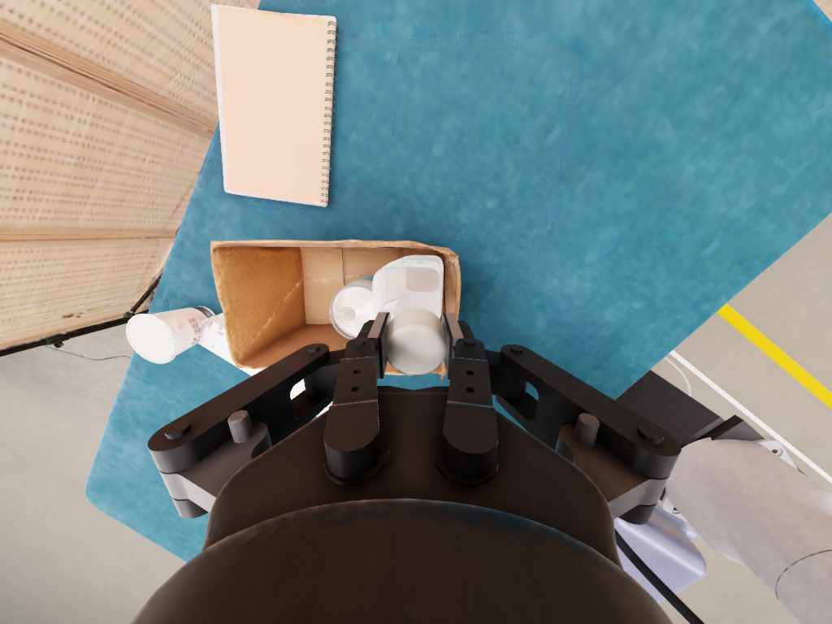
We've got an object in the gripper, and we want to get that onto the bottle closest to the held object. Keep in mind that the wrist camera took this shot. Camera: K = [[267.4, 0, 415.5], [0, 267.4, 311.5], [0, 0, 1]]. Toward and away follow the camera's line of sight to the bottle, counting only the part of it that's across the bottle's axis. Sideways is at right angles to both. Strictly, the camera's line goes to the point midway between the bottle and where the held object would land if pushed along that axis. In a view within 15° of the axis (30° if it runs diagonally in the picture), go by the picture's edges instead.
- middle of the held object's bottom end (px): [416, 332]
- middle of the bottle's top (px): [394, 325]
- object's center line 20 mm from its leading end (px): [415, 352]
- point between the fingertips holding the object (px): [416, 331]
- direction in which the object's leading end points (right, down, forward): [0.02, -0.43, 0.90]
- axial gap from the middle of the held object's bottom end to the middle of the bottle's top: 13.5 mm
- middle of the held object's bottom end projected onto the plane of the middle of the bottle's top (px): [418, 325]
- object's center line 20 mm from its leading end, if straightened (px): [411, 346]
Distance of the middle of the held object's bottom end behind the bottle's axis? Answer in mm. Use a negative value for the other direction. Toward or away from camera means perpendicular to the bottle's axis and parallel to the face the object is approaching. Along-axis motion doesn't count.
-7.0
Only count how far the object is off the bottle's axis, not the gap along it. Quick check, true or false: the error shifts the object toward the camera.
True
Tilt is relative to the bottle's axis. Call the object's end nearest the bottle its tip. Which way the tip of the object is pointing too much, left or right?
It points too much to the left.
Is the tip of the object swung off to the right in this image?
No.
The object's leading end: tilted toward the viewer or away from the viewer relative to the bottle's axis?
toward
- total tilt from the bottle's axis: 11 degrees
